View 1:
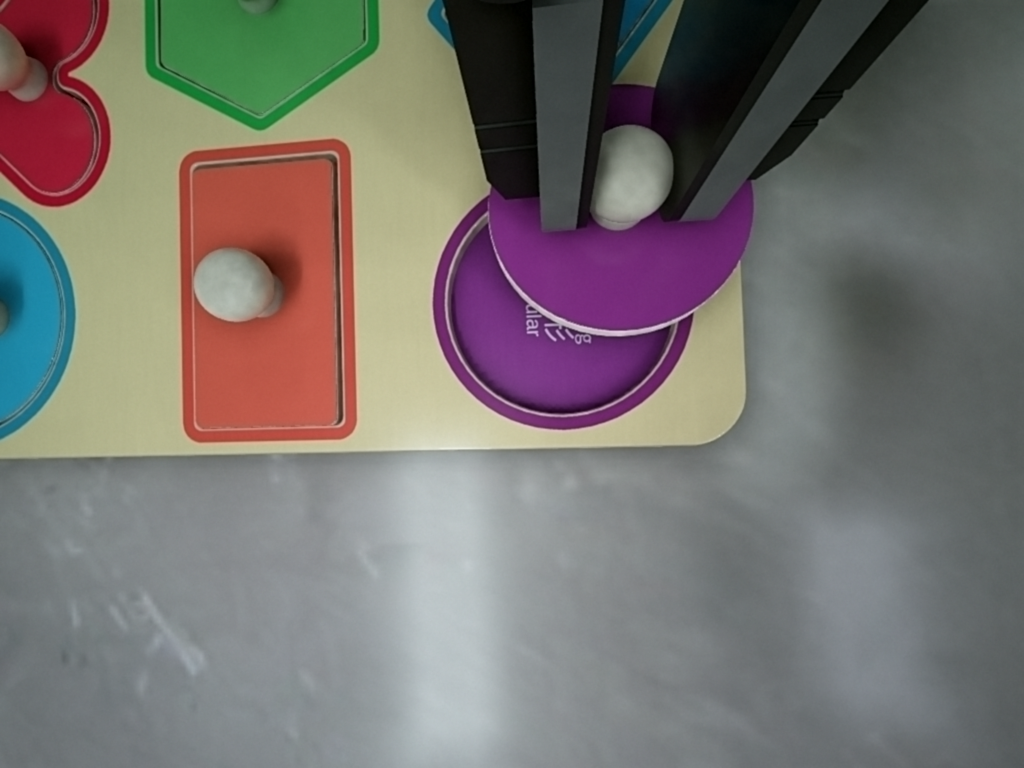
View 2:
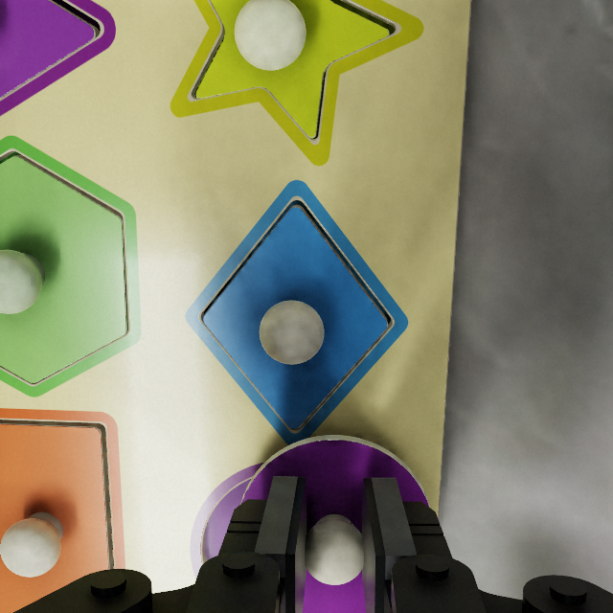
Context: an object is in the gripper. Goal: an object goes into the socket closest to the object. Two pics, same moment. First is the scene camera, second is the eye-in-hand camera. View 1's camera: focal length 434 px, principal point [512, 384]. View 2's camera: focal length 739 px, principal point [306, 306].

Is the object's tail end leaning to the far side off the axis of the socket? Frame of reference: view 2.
No
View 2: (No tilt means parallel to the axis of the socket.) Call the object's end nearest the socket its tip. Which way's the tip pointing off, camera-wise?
Away from the camera.
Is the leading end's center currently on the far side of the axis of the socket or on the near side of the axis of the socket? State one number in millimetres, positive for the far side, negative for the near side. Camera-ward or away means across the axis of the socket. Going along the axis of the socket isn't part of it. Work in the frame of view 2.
-13.1
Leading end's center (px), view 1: [614, 213]
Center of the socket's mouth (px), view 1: [560, 299]
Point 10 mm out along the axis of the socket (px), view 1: [561, 286]
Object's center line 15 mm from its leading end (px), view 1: [631, 157]
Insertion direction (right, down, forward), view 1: [0.09, 0.02, 1.00]
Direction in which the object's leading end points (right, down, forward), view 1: [0.08, 0.11, 0.99]
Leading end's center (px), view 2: [334, 527]
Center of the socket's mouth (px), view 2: [293, 555]
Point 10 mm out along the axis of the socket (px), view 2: [290, 581]
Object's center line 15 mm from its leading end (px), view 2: [334, 561]
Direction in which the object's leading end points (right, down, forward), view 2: [0.05, -0.16, 0.99]
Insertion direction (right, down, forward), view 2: [0.06, -0.25, 0.97]
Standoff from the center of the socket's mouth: 7.7 mm
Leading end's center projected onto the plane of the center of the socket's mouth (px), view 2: [335, 509]
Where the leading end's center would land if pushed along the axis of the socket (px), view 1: [608, 230]
